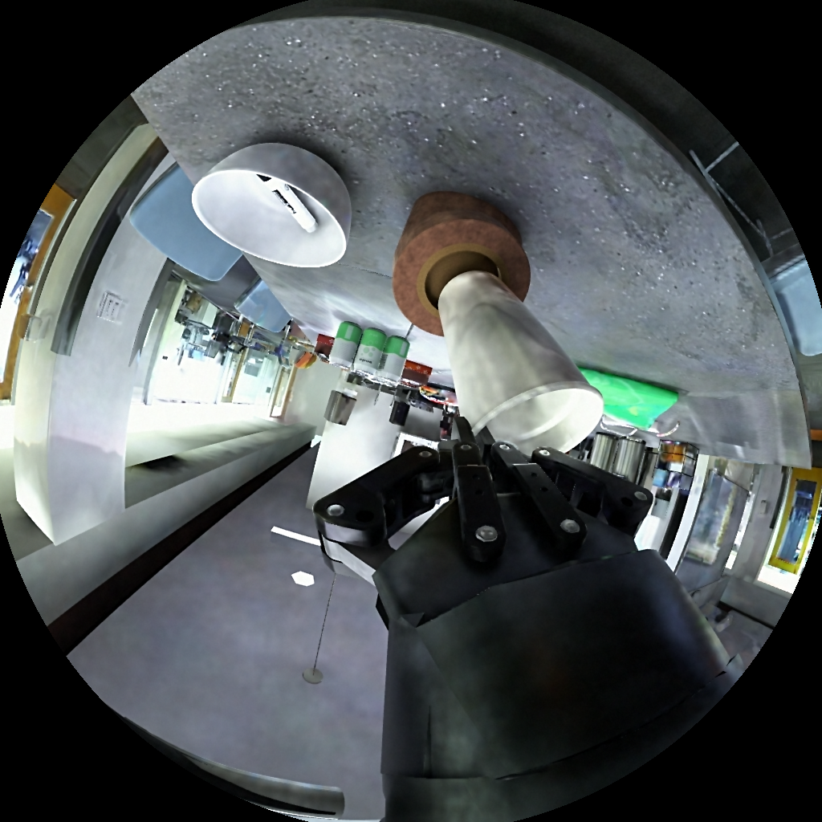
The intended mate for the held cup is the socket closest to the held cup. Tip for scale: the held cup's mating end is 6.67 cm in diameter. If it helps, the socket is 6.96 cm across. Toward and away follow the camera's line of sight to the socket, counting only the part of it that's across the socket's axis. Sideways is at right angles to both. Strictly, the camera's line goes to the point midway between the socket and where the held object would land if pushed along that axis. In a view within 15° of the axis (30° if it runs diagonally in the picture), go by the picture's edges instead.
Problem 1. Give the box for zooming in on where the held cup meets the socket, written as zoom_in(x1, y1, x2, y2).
zoom_in(300, 140, 590, 430)
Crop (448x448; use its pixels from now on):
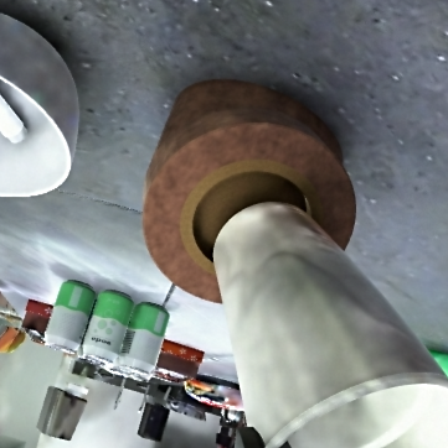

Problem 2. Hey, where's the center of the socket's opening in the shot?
(253, 225)

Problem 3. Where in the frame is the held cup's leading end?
(266, 248)

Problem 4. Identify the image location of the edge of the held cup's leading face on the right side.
(316, 230)

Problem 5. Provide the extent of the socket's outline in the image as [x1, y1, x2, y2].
[192, 171, 311, 272]

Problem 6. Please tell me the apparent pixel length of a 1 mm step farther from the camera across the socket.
1.4

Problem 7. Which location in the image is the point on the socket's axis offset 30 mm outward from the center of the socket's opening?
(263, 253)

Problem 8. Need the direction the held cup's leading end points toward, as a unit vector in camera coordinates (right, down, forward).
[-0.13, -0.79, 0.61]

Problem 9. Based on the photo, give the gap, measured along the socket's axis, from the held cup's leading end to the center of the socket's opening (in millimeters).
3.4 mm

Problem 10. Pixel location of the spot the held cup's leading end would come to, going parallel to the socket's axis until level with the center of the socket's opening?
(265, 245)

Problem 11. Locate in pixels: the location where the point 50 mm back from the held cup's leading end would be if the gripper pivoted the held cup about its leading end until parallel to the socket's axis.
(285, 302)

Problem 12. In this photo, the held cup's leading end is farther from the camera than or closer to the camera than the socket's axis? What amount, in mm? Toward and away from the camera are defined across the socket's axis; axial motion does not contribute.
farther, 16.8 mm

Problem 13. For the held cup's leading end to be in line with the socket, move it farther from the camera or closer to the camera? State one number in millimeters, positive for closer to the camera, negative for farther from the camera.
16.8

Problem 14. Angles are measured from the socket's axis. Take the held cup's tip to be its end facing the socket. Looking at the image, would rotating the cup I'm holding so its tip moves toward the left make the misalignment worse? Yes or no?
Yes

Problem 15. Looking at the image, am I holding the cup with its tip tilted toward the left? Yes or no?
Yes
